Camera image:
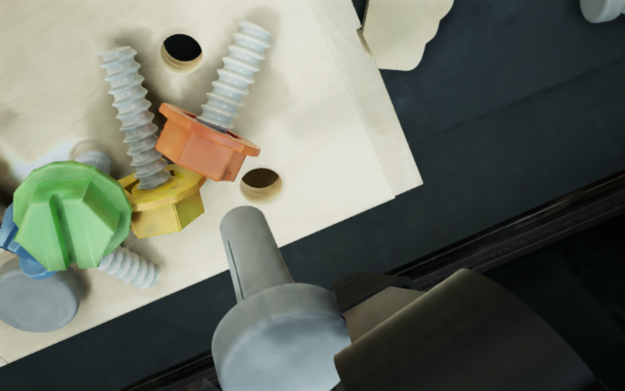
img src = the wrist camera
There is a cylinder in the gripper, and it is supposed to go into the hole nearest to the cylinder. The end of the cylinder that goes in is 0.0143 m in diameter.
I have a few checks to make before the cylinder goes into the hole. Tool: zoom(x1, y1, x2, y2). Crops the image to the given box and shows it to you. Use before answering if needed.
zoom(110, 20, 440, 350)
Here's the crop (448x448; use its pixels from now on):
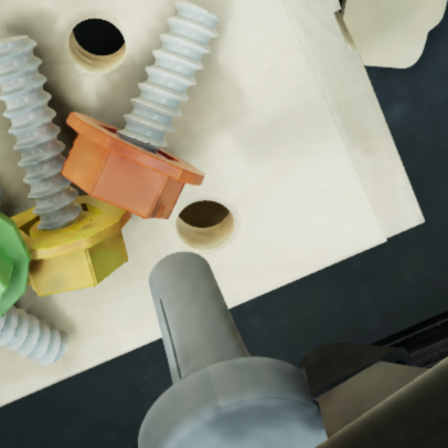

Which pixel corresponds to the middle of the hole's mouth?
(205, 225)

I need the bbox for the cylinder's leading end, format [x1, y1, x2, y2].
[148, 250, 211, 302]

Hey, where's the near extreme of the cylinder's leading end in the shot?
(178, 251)

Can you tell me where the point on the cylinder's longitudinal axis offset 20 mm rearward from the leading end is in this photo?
(199, 335)

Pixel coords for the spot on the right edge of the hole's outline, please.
(234, 223)

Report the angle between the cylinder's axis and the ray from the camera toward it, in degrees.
38

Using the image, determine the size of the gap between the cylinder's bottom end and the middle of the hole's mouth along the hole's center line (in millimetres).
42

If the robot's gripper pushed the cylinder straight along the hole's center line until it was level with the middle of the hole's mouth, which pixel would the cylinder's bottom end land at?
(176, 183)

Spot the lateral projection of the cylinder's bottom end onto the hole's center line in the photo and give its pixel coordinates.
(213, 323)

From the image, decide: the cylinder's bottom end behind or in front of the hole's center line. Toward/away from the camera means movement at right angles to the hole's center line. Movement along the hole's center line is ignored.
in front

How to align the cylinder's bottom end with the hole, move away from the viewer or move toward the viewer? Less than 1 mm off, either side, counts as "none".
away

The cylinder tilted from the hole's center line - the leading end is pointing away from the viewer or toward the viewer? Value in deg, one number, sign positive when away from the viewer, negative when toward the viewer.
-1

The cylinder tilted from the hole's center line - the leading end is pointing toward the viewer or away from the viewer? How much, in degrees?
1 deg toward
